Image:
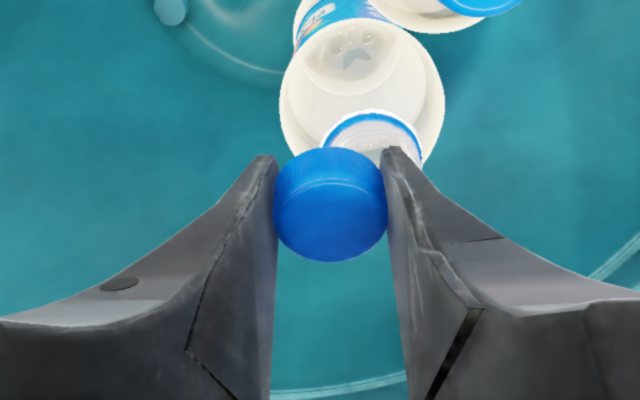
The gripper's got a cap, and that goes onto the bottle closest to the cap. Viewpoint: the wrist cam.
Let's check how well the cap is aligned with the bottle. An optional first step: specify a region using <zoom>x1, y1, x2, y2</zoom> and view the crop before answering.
<zoom>160, 30, 470, 340</zoom>
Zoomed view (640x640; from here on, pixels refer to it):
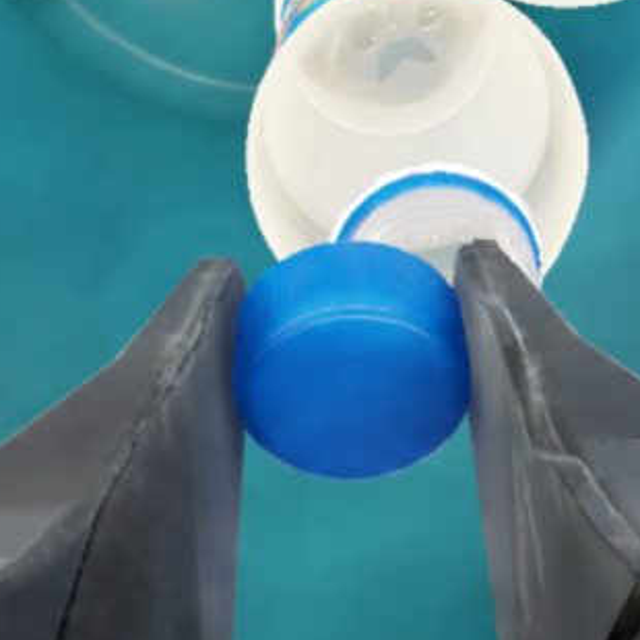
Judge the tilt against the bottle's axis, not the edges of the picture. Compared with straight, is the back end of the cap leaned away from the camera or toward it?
Away from the camera
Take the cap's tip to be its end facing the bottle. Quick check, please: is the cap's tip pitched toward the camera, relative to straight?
Yes
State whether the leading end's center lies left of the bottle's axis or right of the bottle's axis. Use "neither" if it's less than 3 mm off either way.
Left
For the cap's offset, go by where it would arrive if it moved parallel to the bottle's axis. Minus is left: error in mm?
-12.8 mm
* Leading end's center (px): (350, 337)
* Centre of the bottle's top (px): (444, 315)
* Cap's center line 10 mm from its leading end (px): (352, 385)
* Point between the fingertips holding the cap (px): (345, 236)
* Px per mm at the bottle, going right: 7.5
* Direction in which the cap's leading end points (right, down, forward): [-0.02, -0.61, 0.79]
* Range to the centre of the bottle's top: 14.9 cm
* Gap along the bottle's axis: 0.0040 m
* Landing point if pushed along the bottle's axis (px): (349, 323)
